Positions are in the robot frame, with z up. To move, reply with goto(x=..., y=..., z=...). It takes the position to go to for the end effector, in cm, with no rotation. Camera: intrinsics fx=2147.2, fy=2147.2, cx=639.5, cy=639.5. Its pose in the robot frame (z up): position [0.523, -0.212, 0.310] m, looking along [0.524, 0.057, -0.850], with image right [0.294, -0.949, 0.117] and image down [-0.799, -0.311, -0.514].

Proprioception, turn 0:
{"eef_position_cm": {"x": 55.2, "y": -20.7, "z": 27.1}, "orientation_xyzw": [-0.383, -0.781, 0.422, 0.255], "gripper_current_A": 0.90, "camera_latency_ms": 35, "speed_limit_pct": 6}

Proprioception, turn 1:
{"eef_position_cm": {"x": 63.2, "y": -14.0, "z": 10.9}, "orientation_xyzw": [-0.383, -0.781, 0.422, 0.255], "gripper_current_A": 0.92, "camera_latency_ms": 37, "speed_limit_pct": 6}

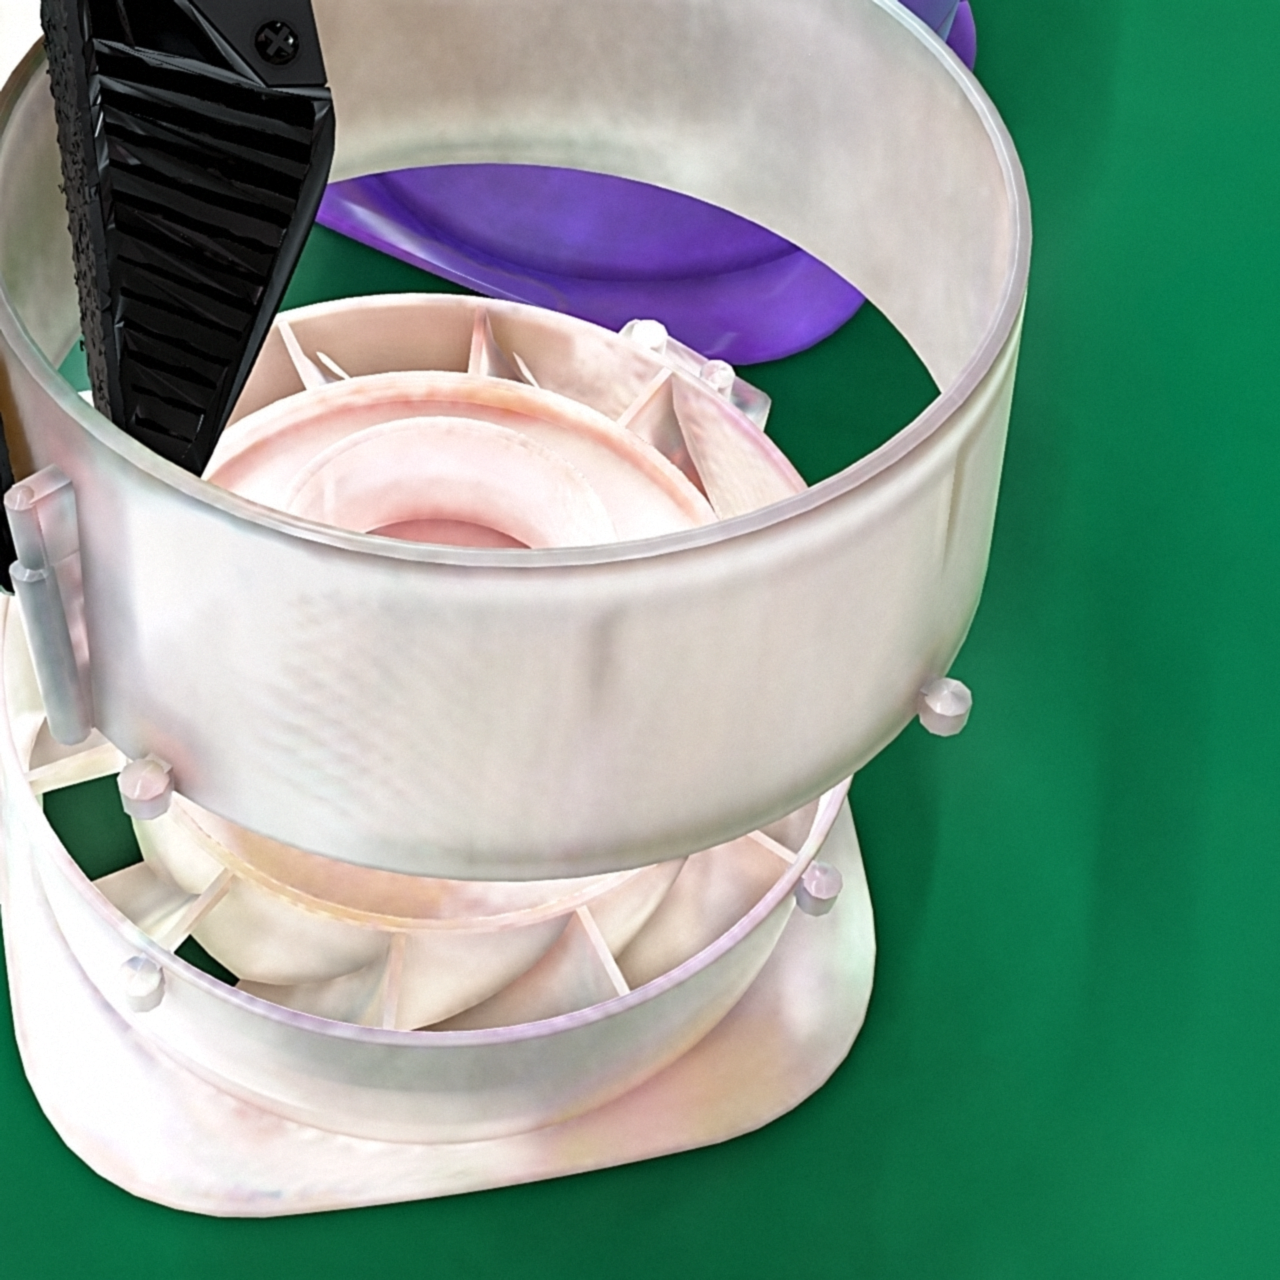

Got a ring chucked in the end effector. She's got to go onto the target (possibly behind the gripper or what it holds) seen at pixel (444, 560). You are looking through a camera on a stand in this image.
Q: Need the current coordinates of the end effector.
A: {"x": 63.2, "y": -14.0, "z": 10.9}
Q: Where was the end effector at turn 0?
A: {"x": 55.2, "y": -20.7, "z": 27.1}
